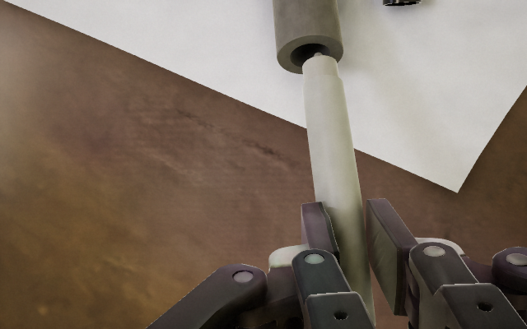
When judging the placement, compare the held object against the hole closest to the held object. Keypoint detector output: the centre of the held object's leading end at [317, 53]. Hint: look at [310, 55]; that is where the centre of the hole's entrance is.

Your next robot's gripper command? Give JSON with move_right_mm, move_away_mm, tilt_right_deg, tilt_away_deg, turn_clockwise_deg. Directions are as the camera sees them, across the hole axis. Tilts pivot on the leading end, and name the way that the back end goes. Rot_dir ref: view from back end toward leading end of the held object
{"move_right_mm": -3.1, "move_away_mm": 3.2, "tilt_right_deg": -1, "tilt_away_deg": 2, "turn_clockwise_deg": 0}

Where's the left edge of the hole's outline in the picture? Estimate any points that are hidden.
[289, 58]

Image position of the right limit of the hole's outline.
[330, 53]

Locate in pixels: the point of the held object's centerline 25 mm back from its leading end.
[325, 106]

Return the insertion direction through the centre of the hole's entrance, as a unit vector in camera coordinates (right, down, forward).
[-0.06, -0.92, 0.40]

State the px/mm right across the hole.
2.5

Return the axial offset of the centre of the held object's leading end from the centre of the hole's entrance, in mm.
1.5

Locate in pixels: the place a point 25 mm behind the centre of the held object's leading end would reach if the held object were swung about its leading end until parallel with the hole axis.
[324, 107]

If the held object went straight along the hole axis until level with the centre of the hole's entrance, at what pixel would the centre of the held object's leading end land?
[317, 50]
